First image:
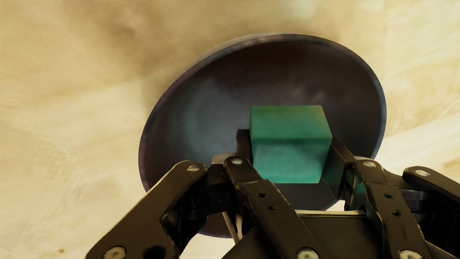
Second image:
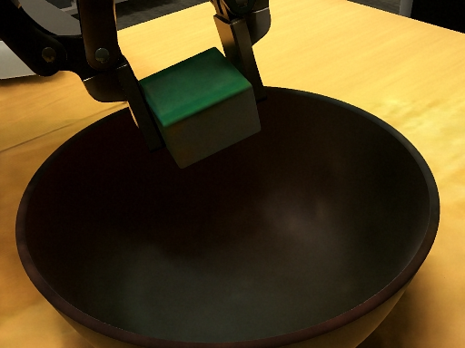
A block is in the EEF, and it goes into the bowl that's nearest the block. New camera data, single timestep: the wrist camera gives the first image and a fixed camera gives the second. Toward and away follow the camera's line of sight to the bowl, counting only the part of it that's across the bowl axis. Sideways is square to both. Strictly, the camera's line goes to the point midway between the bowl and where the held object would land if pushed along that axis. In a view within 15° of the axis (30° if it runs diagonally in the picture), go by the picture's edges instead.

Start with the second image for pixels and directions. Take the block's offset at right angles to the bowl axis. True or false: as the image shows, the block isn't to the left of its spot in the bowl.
False
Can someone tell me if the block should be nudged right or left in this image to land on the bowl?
It should be nudged right.
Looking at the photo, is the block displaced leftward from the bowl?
Yes
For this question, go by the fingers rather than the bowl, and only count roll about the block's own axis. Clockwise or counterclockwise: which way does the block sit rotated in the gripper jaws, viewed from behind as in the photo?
Counterclockwise
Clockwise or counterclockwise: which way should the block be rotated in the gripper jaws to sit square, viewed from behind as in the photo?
Clockwise
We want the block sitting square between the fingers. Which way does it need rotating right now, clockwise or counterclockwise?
It needs rotating clockwise, by 2°.
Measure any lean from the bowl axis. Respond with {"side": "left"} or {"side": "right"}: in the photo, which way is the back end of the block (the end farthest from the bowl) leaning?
{"side": "left"}
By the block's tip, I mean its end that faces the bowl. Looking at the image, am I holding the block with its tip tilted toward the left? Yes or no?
No
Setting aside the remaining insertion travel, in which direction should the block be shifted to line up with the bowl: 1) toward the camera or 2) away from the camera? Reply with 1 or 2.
1
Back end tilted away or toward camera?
toward
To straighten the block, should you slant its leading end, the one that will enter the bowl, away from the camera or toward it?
toward
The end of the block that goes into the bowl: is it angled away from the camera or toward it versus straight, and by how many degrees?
Away from the camera, 10°
